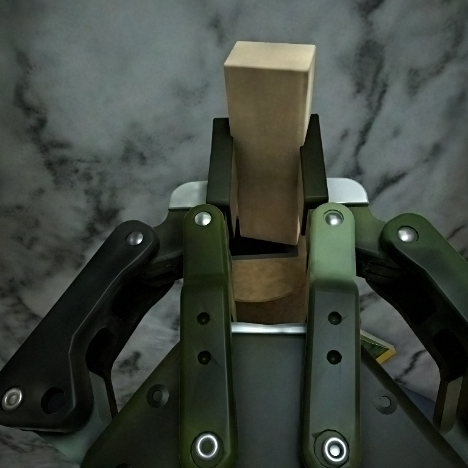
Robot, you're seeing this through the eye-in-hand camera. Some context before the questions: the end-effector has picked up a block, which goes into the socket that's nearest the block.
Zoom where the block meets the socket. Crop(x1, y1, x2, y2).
crop(140, 10, 430, 300)
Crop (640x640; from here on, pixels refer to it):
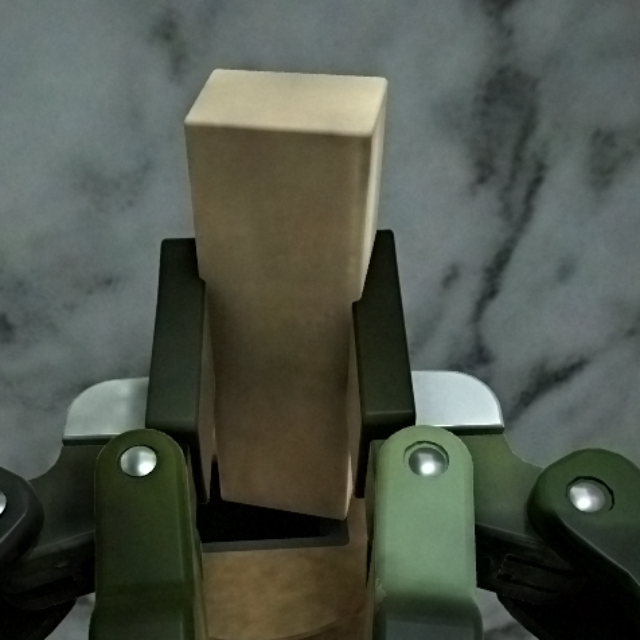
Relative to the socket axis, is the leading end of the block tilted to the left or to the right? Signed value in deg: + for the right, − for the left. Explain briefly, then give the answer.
Leading end at (290, 482)
50 mm back along its center line: (288, 269)
If it were straight, that would be at (287, 269)
The difference has a component of 1.3 px to the right
At about 6.54 px/mm, that's 1.3 / 6.54 = 0.2 mm
Its back end leans asin(0.2 / 50) = 0° that way
=> 0
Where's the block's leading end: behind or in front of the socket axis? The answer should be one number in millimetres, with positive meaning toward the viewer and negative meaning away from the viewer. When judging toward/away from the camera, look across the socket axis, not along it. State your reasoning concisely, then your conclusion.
Leading end at (290, 482), socket at (250, 499)
Gap along the axis ≈ 3.0 mm
Pushed straight in, it lands at (290, 492)
Its miss has a component of 5.1 px away from the viewer
Scale that way ≈ 3.84 px/mm
Offset = 5.1 / 3.84 = 1.3 mm
=> -1.3
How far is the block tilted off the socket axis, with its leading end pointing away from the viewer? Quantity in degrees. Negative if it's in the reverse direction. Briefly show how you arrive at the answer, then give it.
Leading end at (290, 482)
50 mm back along its center line: (288, 269)
If it were straight, that would be at (287, 269)
The difference has a component of 0.5 px toward the viewer
At about 3.91 px/mm, that's 0.5 / 3.91 = 0.1 mm
Its back end leans asin(0.1 / 50) = 0° that way
=> 0
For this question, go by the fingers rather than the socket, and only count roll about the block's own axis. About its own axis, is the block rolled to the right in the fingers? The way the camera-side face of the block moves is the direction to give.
No
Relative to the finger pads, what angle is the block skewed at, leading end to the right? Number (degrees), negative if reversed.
0
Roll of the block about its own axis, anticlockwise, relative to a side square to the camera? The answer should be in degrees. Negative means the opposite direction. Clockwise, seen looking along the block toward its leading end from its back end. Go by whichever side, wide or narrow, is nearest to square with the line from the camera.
-13
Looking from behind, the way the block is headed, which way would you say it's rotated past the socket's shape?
Clockwise.
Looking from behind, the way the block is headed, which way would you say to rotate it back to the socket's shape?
Counterclockwise.
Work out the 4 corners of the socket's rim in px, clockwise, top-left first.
(176, 465), (321, 457), (330, 536), (174, 544)
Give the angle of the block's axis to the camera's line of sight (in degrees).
41
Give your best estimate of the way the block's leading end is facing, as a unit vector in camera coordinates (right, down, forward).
[0.08, 0.64, 0.76]
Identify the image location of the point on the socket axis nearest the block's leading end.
(249, 489)
